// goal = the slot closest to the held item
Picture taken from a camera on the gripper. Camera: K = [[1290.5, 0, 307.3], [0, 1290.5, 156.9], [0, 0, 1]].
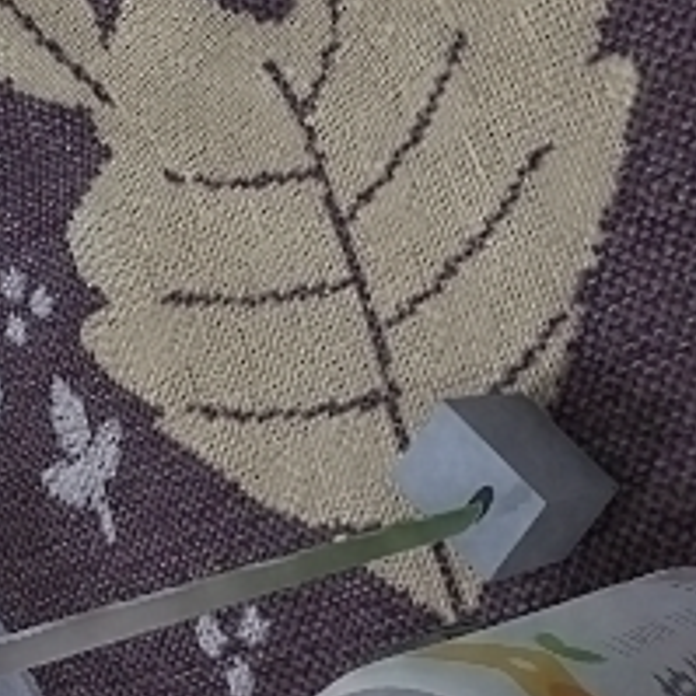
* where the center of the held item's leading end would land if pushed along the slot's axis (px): (492, 513)
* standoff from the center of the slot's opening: 9 mm
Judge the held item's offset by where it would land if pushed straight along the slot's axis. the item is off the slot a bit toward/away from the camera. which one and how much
toward, 3 mm
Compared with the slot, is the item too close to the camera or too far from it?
Too close
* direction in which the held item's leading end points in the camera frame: [0.58, 0.08, 0.81]
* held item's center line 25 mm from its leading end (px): (408, 537)
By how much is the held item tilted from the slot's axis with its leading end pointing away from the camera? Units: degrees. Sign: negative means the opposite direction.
0
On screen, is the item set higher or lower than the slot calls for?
lower
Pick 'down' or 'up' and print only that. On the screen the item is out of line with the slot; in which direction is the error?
down
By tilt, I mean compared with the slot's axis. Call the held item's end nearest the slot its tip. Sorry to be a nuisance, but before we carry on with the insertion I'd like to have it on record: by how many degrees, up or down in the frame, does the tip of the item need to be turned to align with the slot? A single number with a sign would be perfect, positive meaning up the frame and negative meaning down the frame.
-2°
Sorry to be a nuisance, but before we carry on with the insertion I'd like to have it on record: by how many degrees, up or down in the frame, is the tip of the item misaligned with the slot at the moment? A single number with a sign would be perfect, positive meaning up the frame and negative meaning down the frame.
+2°
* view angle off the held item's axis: 30°
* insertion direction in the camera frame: [0.59, 0.11, 0.80]
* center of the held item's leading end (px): (471, 518)
